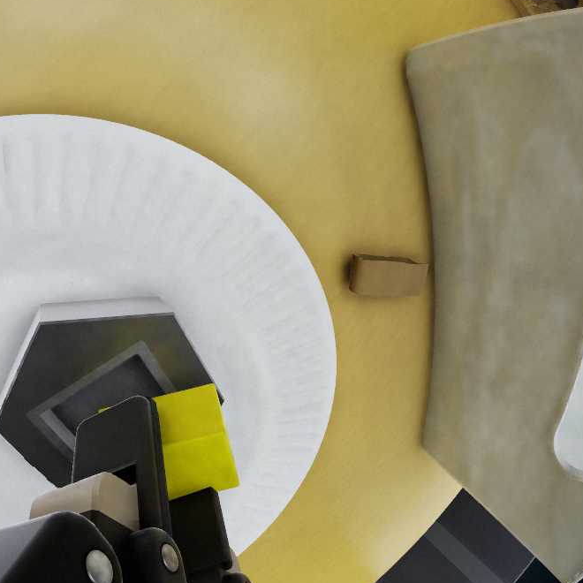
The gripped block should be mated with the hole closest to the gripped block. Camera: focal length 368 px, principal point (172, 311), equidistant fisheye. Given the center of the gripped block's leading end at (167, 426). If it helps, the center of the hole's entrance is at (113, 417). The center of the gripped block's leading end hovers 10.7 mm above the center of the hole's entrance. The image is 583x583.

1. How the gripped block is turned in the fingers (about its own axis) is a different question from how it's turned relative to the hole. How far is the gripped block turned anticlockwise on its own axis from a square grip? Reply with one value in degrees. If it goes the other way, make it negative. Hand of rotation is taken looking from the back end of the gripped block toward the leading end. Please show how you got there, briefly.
Across its leading end, its midline runs from (115, 437) to (222, 413)
Square in the fingers, that would run from (121, 445) to (218, 404)
So it's rolled about 15° clockwise
So: -15
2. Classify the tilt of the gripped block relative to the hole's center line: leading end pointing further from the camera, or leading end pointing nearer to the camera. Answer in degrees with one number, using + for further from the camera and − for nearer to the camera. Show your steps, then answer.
If it were straight, the gripped block would be seen about 40° from end-on
It's seen about 49° from end-on
Its back end leans 49 - 40 = 9° further from the camera, so its leading end points nearer to the camera
So: -9
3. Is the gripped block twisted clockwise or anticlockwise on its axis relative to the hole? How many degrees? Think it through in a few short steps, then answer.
Across its leading end, its midline runs from (115, 437) to (222, 413)
Matched to the hole, that would run from (119, 443) to (219, 406)
So it's rolled about 11° clockwise
So: 11° clockwise
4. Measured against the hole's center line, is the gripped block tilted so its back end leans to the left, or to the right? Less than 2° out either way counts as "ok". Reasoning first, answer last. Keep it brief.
Leading end at (167, 426)
10 mm back along its center line: (169, 454)
If it were straight, that would be at (178, 447)
The difference has a component of 10.4 px to the left
At about 3.75 px/mm, that's 10.4 / 3.75 = 2.8 mm
Its back end leans asin(2.8 / 10) = 16° that way, so its leading end points to the right
So: Left
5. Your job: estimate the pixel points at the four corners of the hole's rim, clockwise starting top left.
(38, 415), (137, 352), (182, 417), (93, 471)
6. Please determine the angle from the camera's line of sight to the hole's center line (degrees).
35
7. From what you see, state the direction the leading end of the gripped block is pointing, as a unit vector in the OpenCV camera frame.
[-0.06, -0.52, 0.85]
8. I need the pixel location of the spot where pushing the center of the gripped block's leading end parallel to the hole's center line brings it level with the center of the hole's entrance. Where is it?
(158, 407)
